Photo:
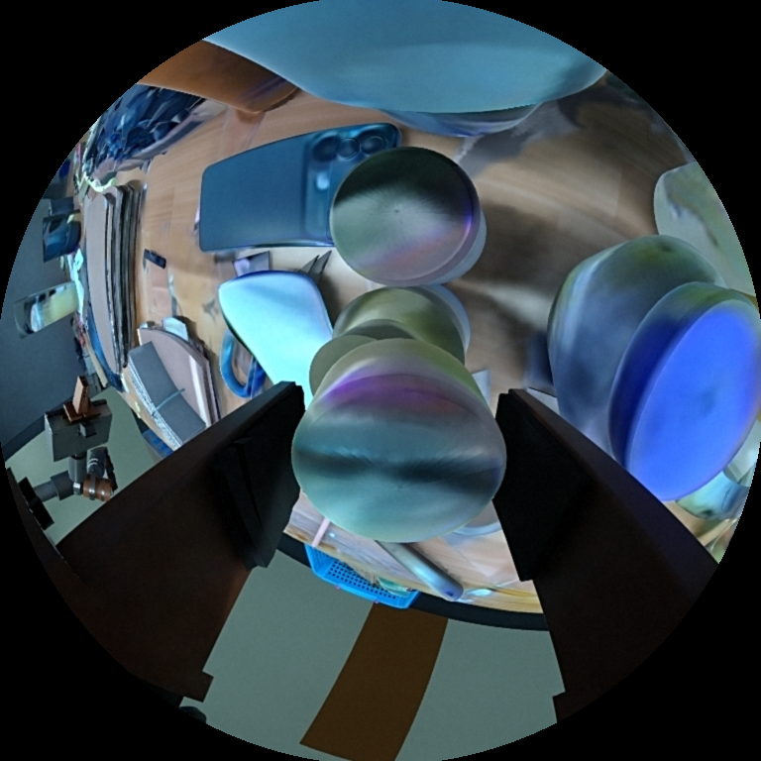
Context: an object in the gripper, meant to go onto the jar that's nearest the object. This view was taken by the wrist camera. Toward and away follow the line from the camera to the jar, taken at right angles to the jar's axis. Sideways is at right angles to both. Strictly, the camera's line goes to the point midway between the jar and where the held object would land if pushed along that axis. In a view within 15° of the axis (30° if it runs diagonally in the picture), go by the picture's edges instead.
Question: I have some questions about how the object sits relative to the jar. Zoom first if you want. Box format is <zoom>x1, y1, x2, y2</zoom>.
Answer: <zoom>200, 210, 560, 570</zoom>
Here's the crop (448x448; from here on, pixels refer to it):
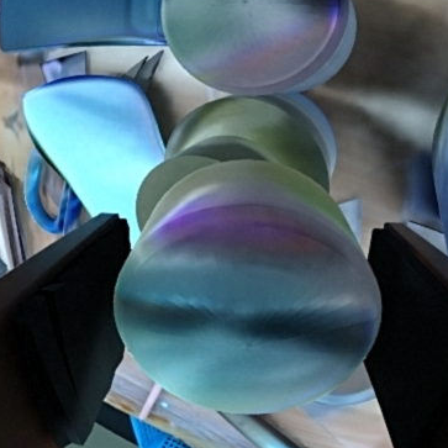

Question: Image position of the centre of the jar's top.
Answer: [202, 230]

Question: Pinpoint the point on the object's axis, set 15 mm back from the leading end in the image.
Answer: [246, 314]

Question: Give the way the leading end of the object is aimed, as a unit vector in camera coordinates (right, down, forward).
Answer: [0.08, -0.41, 0.91]

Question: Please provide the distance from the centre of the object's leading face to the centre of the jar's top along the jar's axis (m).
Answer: 0.0073

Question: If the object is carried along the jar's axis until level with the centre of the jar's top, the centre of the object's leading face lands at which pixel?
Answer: [257, 251]

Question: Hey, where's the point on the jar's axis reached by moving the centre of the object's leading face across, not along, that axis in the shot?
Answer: [190, 245]

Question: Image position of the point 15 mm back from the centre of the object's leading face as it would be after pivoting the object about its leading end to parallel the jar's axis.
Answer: [225, 314]

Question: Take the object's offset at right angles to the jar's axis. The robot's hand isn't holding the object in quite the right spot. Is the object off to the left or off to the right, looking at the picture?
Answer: It's off to the right.

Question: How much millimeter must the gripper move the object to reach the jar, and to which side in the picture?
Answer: 13.6 mm to the left

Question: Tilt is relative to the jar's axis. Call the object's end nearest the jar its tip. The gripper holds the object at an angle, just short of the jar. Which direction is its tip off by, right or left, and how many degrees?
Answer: Left, 13 degrees

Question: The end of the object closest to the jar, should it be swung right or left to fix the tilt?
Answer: It should be swung right.

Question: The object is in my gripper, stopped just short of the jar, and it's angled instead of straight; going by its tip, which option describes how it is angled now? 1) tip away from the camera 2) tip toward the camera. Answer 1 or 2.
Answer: 1

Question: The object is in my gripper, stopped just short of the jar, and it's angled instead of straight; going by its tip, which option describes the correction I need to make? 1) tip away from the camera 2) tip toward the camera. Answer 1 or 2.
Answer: 2
